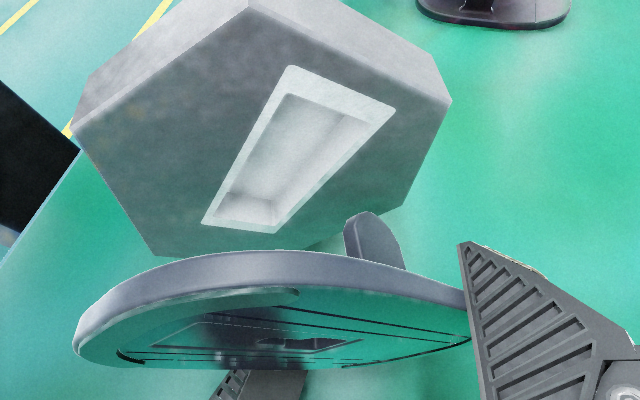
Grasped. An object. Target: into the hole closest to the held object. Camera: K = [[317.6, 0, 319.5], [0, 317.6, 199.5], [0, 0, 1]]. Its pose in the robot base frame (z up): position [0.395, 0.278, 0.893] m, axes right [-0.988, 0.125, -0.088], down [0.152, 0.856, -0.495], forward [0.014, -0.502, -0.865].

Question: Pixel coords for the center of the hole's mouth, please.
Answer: [279, 178]

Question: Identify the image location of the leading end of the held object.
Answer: [298, 252]

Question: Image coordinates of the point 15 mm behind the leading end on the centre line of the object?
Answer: [302, 296]

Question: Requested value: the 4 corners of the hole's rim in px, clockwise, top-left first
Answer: [286, 91], [372, 124], [274, 226], [211, 217]

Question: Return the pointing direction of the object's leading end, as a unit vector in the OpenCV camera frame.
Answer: [-0.11, -0.82, 0.56]

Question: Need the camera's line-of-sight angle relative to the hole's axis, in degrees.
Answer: 55.3

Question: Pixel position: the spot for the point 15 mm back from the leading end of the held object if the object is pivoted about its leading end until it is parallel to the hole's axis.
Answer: [302, 297]

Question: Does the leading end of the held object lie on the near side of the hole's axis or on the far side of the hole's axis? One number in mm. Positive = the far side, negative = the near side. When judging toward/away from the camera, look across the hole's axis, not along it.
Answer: 11.0

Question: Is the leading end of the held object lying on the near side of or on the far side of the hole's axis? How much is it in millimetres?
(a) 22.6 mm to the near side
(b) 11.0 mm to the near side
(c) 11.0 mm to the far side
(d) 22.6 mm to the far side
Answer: c

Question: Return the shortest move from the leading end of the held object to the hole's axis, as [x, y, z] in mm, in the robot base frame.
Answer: [3.4, -0.1, 11.6]

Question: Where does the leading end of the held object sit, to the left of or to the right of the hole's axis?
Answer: right

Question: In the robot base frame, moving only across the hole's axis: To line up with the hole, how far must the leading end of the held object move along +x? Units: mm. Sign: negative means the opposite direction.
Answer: 3.4

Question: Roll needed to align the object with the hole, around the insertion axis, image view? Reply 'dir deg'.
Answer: ccw 15.5

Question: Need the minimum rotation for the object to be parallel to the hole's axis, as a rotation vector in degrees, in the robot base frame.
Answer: [-4, 0, 0]

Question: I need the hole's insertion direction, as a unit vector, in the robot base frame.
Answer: [-0.02, -1.00, 0.00]

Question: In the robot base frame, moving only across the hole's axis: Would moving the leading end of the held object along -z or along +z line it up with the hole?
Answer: +z

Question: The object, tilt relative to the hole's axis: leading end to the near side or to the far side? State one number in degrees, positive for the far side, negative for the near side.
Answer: 3.8
